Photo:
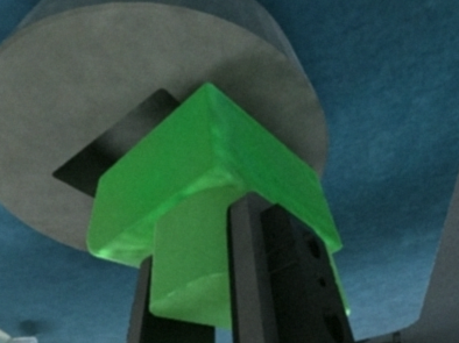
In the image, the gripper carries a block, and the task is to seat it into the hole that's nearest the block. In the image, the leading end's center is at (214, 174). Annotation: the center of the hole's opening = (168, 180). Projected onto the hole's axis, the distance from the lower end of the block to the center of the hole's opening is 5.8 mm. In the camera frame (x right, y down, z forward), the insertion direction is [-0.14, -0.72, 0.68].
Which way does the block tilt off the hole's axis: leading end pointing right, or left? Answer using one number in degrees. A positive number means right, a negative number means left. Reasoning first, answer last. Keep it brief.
Leading end at (214, 174)
50 mm back along its center line: (224, 296)
If it were straight, that would be at (224, 292)
The difference has a component of 0.8 px right
At about 3.31 px/mm, that's 0.8 / 3.31 = 0.2 mm
Its rear end leans asin(0.2 / 50) = 0° that way
Answer: 0

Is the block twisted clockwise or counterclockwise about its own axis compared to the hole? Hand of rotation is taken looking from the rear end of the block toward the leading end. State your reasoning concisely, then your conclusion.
Across its leading end, its midline runs from (167, 207) to (272, 133)
Matched to the hole, that would run from (161, 204) to (276, 137)
So it's rolled about 6° counterclockwise
Answer: counterclockwise

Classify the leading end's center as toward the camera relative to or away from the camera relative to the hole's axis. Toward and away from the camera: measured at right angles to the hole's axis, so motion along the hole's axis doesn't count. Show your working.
Leading end at (214, 174), hole at (168, 180)
Gap along the axis ≈ 5.8 mm
Pushed straight in, it lands at (213, 164)
Its miss has a component of 15.8 px toward the camera
Scale that way ≈ 1.66 px/mm
Offset = 15.8 / 1.66 = 9.5 mm
Answer: toward

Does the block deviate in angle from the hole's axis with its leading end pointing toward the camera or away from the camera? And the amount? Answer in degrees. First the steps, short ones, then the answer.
If it were straight, the block would be seen about 46° from end-on
It's seen about 49° from end-on
Its rear end leans 49 - 46 = 3° away from the camera, so its leading end points toward the camera
Answer: toward, 3°

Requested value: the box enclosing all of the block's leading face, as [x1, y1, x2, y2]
[98, 78, 316, 230]

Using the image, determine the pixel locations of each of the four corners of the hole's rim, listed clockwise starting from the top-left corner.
(49, 175), (161, 85), (268, 184), (172, 239)

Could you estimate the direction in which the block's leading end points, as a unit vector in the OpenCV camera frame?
[-0.14, -0.76, 0.64]

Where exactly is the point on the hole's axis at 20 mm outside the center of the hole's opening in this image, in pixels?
(166, 217)

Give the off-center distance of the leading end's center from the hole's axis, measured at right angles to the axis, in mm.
21.2 mm
